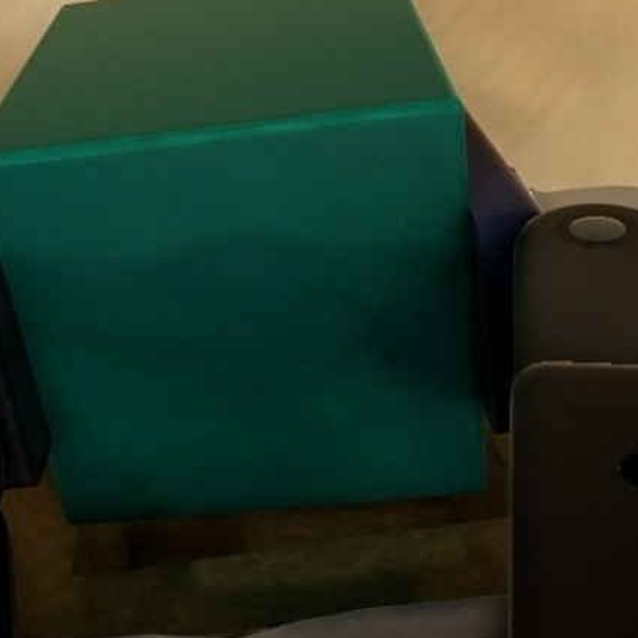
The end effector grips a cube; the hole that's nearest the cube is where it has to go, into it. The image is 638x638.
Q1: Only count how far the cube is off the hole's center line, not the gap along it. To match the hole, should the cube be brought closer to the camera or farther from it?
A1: Closer
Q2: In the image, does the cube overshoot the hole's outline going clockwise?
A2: Yes.
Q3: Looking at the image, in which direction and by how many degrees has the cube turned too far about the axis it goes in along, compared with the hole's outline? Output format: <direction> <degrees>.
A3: clockwise 6
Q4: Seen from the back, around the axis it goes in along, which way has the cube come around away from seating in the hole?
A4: Clockwise
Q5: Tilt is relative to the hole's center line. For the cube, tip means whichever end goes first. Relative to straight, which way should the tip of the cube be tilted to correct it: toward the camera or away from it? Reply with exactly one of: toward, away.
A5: toward
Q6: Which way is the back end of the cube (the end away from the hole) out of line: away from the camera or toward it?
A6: Toward it
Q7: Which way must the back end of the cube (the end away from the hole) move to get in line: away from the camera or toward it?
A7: Away from the camera
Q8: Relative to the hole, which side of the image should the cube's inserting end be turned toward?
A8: Left
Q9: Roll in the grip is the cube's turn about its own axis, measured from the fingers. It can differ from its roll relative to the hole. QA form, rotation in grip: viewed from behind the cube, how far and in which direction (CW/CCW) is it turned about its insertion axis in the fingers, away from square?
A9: 2° CW
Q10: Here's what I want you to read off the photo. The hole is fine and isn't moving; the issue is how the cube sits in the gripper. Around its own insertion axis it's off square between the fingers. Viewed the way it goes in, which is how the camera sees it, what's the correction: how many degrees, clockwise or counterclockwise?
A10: 2 degrees counterclockwise
